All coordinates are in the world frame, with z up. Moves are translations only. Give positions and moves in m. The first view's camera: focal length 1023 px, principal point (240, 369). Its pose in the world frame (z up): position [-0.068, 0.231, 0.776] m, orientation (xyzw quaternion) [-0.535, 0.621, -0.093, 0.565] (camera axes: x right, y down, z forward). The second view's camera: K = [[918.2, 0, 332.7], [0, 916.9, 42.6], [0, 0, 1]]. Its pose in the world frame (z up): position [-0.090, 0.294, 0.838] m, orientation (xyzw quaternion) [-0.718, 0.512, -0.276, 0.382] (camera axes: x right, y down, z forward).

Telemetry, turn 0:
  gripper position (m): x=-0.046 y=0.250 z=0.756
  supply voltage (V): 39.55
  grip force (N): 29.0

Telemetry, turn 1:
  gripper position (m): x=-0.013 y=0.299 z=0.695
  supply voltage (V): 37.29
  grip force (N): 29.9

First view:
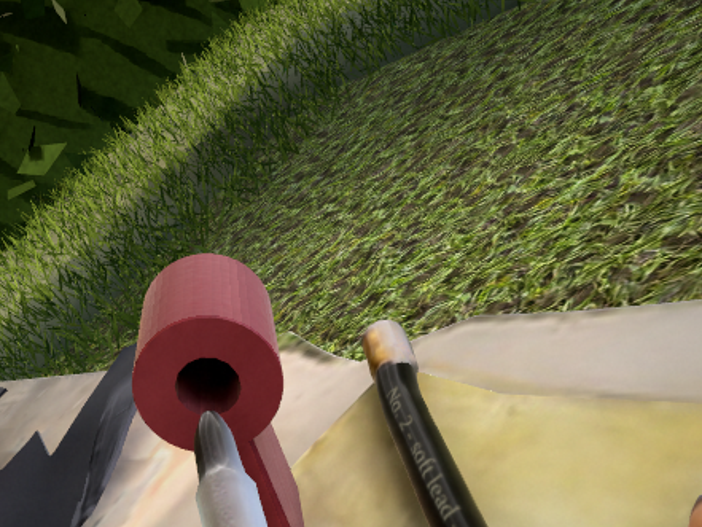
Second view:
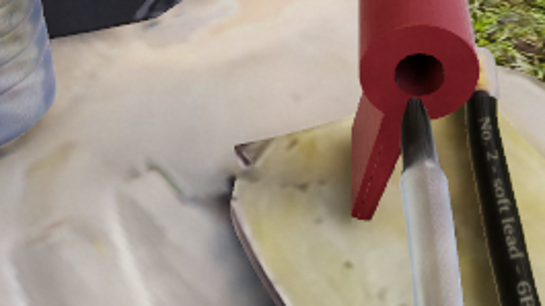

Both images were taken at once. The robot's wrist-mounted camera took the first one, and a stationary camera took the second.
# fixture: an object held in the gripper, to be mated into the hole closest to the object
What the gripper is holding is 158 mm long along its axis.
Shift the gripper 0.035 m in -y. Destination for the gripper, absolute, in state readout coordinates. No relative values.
x=-0.013 y=0.264 z=0.695

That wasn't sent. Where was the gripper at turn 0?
x=-0.046 y=0.250 z=0.756

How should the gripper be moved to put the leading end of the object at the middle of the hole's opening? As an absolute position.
x=-0.005 y=0.300 z=0.697
